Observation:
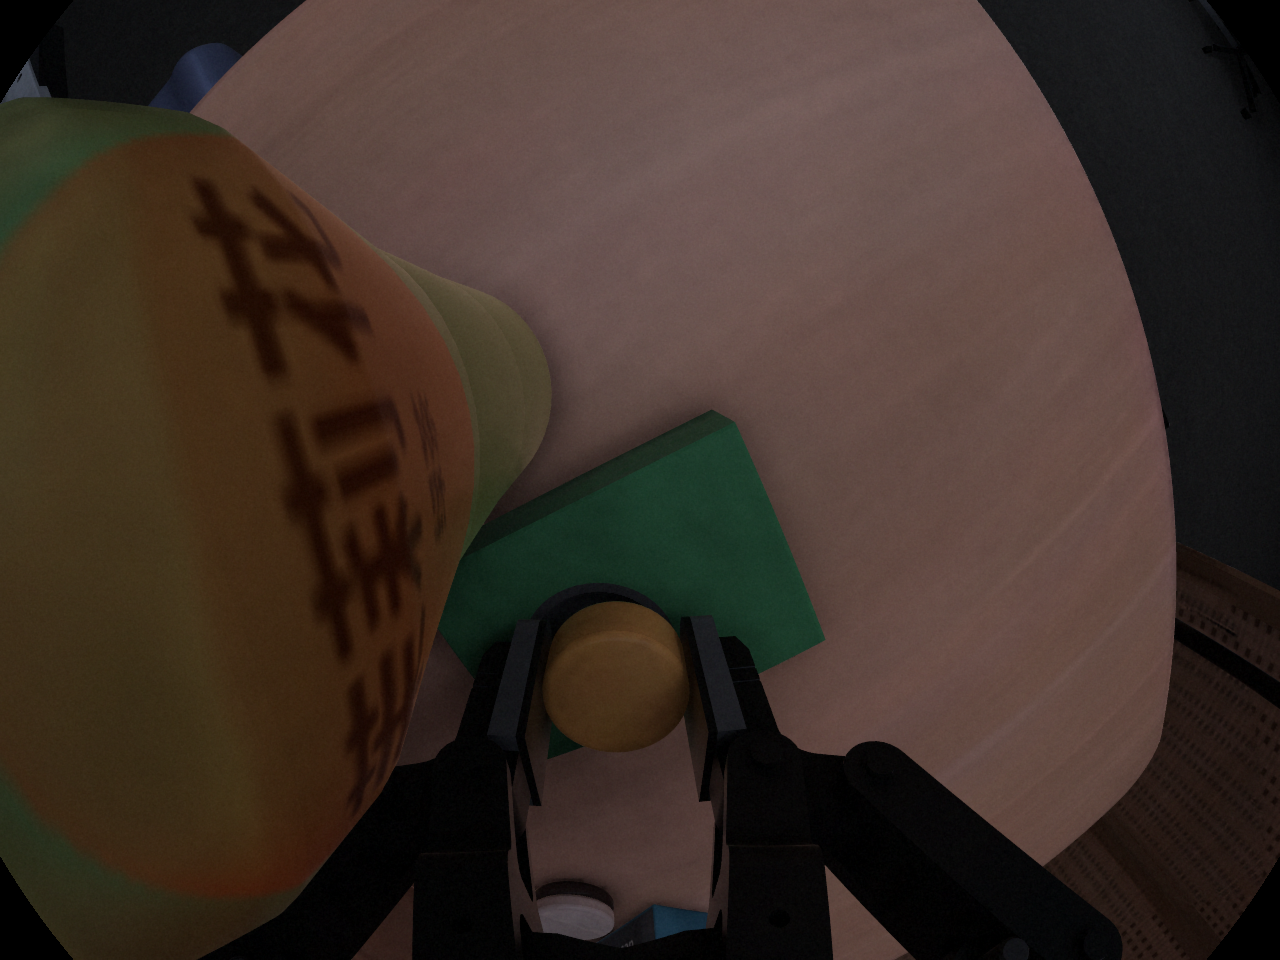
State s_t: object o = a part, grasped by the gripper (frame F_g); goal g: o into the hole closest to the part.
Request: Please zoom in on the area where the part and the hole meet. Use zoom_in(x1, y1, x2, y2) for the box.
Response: zoom_in(440, 480, 730, 770)
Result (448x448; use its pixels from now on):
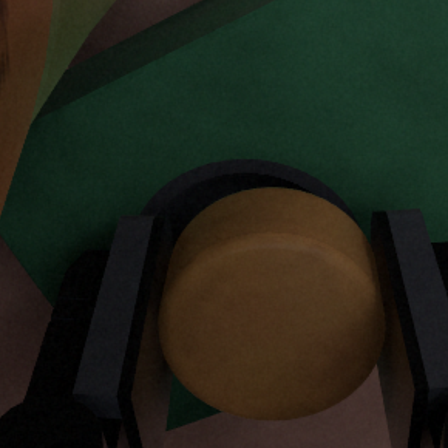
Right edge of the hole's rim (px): (350, 265)
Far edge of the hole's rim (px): (247, 344)
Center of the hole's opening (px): (247, 264)
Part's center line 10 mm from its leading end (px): (272, 312)

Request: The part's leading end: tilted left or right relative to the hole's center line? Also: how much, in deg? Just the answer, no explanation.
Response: 1° right
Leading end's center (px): (272, 278)

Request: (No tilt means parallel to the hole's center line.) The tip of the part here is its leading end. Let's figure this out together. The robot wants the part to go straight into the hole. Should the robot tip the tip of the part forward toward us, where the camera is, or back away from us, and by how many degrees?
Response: Forward toward us, 5 degrees.

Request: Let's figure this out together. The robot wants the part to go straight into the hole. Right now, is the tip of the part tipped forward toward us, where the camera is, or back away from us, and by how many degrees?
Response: Back away from us, 5 degrees.
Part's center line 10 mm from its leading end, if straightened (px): (273, 317)
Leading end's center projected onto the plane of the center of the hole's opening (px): (271, 224)
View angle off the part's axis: 29°
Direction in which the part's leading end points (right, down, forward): [-0.04, -0.16, 0.99]
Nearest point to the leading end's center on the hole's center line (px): (245, 321)

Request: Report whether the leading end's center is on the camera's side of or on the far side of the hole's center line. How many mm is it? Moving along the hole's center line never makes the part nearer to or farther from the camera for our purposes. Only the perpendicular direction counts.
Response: 8.2 mm to the camera's side

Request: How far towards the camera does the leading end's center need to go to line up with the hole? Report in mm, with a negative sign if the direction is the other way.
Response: -8.2
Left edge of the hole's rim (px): (144, 261)
